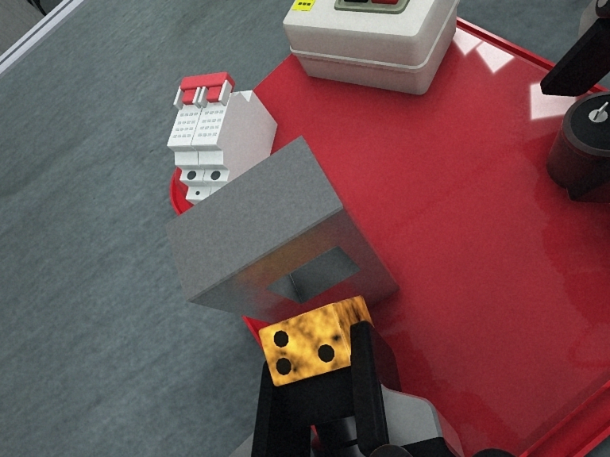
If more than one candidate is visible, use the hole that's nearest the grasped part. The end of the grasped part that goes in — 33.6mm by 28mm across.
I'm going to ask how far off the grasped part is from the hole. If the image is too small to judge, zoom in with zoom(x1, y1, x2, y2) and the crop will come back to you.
zoom(100, 77, 480, 457)
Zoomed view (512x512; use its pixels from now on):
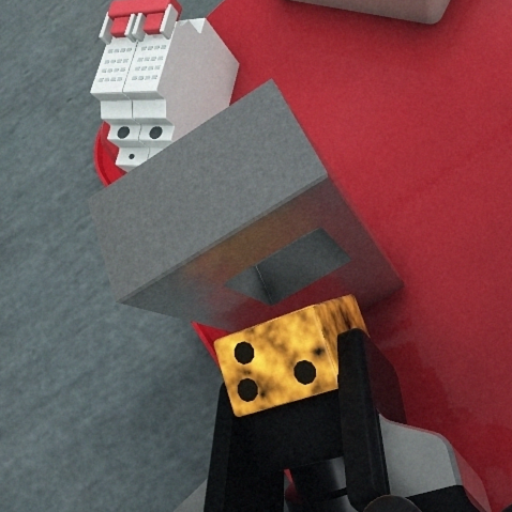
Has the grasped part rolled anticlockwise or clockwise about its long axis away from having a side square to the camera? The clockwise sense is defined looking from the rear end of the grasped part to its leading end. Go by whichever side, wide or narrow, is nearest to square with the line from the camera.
Anticlockwise
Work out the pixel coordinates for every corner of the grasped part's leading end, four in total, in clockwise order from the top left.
[210, 341], [313, 304], [354, 293], [269, 323]
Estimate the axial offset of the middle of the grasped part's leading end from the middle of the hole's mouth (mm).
11 mm
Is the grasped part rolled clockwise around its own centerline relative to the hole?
No
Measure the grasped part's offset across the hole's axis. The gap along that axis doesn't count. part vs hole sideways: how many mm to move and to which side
6 mm, right
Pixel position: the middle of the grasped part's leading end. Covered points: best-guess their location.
[288, 315]
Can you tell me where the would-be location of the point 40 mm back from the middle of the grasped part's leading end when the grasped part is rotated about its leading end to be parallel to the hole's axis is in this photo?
[361, 476]
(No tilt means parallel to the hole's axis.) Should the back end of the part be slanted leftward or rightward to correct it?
It should be slanted rightward.
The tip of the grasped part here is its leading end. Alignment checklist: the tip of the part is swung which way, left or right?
right
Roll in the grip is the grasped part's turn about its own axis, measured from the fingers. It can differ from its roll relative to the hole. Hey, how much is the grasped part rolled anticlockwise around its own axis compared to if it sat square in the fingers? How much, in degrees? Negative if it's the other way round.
0
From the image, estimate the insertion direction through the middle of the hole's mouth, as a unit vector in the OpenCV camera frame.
[-0.40, -0.79, 0.47]
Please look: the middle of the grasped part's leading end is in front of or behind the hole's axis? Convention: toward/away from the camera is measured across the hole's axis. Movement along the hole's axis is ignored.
In front
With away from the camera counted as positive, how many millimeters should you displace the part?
2 mm
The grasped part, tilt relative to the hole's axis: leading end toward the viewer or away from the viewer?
Toward
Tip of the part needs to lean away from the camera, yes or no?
Yes
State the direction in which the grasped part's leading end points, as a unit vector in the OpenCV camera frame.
[-0.32, -0.92, 0.24]
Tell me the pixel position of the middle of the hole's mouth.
[292, 270]
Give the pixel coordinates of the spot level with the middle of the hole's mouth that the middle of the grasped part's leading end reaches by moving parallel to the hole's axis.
[271, 278]
